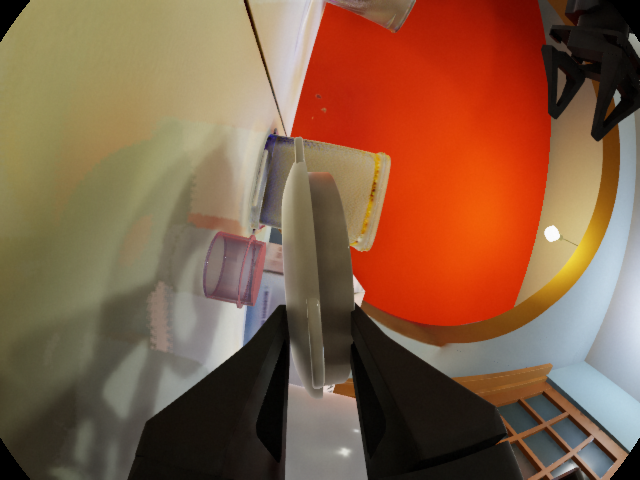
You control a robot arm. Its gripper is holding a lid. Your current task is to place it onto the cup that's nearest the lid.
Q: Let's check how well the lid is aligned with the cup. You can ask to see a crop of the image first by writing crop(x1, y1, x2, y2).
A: crop(140, 120, 430, 410)
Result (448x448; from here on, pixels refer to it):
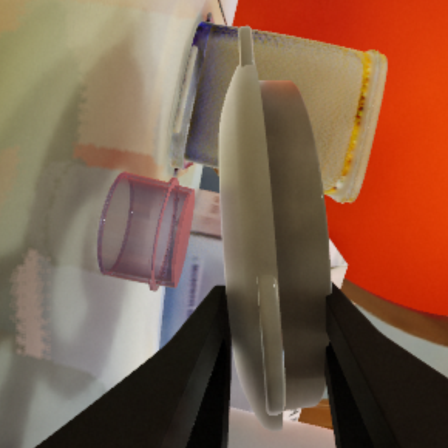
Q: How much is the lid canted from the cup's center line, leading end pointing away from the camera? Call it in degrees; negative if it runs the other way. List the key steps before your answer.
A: If it were straight, the lid would be seen about 91° from end-on
It's seen about 88° from end-on
Its rear end leans 91 - 88 = 3° toward the camera, so its leading end points away from the camera
Answer: 3
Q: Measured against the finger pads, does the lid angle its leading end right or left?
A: left
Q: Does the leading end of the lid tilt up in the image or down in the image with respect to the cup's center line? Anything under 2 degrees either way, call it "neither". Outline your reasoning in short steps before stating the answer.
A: Leading end at (229, 248)
20 mm back along its center line: (280, 244)
If it were straight, that would be at (279, 257)
The difference has a component of 12.6 px up in the image
At about 2.56 px/mm, that's 12.6 / 2.56 = 4.9 mm
Its rear end leans asin(4.9 / 20) = 14° that way, so its leading end points down in the image
Answer: down
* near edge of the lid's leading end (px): (221, 250)
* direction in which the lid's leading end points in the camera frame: [-0.99, 0.06, -0.09]
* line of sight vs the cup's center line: 85 degrees
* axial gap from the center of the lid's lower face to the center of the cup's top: 18.0 mm
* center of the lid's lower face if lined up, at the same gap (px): (229, 247)
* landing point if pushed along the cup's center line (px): (183, 239)
